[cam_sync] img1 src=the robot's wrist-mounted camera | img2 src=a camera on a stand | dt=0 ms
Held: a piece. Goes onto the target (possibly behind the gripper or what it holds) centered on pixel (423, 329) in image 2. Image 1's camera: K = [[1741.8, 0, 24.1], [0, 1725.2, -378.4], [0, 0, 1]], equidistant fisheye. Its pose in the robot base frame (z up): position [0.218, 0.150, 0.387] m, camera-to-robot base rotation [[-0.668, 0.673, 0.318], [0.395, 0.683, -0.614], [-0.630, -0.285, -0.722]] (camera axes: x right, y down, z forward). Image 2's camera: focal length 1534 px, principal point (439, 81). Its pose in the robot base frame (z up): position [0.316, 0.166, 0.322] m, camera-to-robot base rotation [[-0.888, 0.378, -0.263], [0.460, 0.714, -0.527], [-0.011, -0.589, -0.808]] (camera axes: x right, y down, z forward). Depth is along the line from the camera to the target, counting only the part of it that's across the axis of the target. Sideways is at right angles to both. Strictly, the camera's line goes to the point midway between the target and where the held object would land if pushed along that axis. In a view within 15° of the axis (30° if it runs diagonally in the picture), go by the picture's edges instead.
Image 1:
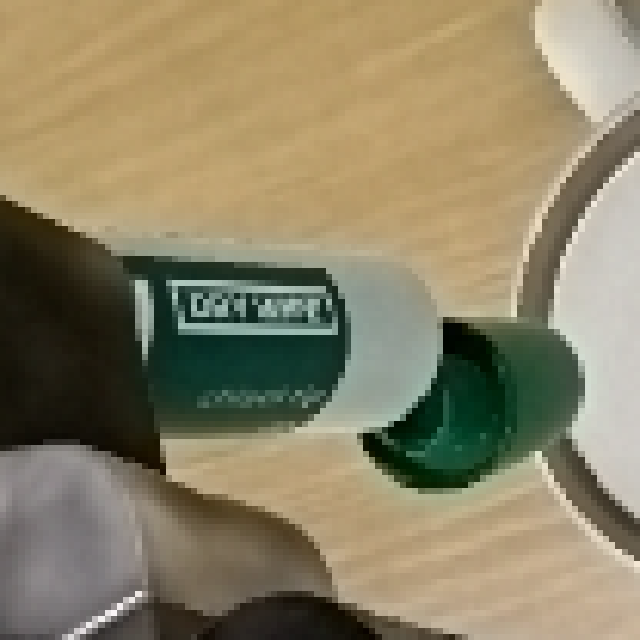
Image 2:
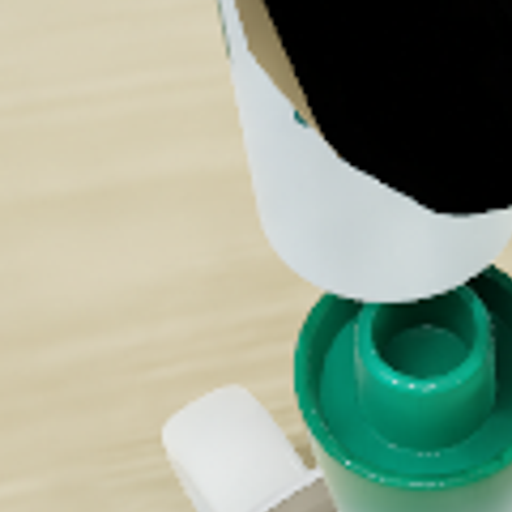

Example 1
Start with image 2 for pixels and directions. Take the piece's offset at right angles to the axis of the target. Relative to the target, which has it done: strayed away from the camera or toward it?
away
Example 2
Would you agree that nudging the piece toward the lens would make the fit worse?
No
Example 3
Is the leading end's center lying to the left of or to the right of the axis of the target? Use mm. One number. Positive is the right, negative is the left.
-1.6
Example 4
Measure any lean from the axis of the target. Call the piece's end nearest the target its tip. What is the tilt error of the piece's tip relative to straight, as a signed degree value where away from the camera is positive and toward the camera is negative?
-4°
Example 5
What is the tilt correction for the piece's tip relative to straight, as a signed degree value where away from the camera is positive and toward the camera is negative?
+4°
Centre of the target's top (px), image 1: (409, 411)
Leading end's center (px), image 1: (361, 340)
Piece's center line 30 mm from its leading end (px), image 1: (184, 338)
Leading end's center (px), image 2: (392, 192)
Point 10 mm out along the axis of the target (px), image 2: (420, 256)
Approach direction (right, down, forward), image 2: [0.01, 0.59, 0.81]
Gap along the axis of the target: 5.1 mm
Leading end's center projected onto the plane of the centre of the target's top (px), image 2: (394, 230)
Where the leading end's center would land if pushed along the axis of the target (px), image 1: (385, 337)
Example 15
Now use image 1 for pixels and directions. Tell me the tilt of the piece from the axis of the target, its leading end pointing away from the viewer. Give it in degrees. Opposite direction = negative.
-1
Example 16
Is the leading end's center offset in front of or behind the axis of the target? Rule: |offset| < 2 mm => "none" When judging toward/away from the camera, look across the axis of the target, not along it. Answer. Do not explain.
none
